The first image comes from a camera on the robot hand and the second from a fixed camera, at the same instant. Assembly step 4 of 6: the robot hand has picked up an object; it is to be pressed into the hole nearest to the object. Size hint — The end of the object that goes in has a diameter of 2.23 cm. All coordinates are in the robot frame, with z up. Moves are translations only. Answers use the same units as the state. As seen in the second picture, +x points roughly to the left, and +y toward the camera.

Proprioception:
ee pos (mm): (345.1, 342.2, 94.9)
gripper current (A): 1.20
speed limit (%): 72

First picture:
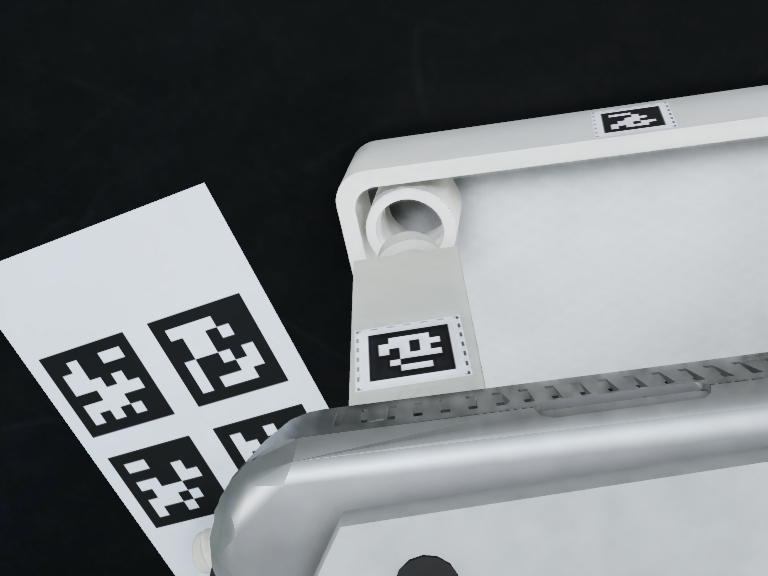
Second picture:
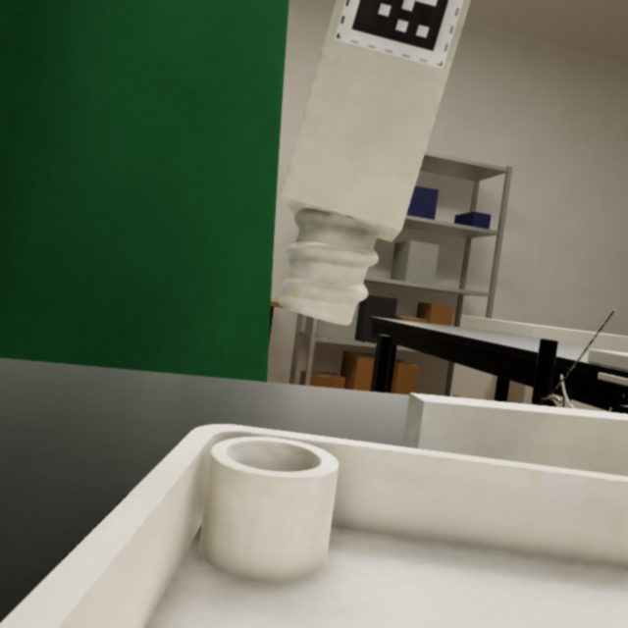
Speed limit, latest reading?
72%

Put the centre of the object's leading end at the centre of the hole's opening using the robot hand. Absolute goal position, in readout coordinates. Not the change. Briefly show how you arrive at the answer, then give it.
Now at (345.1, 342.2, 94.9)
Move by (6.7, 6.0, -36.4)
x: 345.1 + 6.7 = 351.8
y: 342.2 + 6.0 = 348.2
z: 94.9 - 36.4 = 58.5
Final answer: (351.8, 348.2, 58.5)

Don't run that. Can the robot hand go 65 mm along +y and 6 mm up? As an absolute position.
(345.1, 407.2, 100.9)
